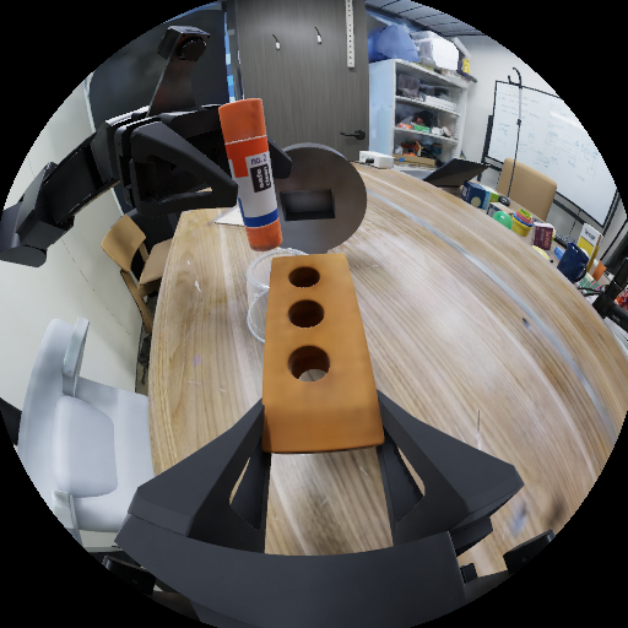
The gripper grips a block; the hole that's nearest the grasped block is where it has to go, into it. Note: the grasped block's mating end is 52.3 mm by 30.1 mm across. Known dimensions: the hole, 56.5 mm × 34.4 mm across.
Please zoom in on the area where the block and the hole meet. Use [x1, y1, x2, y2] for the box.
[80, 160, 460, 540]
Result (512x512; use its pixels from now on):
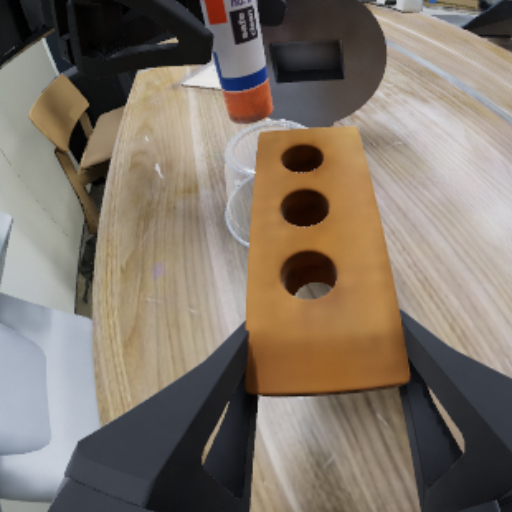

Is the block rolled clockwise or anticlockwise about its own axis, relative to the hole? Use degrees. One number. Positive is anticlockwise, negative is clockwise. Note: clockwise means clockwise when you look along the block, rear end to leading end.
-1

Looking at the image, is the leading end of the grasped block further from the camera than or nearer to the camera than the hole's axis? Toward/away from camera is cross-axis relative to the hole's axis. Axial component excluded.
Further

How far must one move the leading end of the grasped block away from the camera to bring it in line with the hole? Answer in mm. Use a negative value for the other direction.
-13

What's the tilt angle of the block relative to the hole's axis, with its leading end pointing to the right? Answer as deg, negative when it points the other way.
-1

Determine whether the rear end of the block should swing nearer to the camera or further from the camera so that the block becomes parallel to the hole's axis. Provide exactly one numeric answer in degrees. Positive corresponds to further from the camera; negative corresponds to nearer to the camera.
-4
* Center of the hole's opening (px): (307,61)
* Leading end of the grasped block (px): (311,149)
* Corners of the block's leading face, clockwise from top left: (258,130), (361,124), (357,166), (267,171)
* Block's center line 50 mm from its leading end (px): (316,227)
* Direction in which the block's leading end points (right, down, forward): [-0.05, -0.80, 0.60]

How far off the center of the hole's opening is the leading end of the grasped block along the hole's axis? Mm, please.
Hard to tell at this size: probably 87 to 112 mm. A closer look would help.
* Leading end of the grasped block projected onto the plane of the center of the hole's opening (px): (308,76)
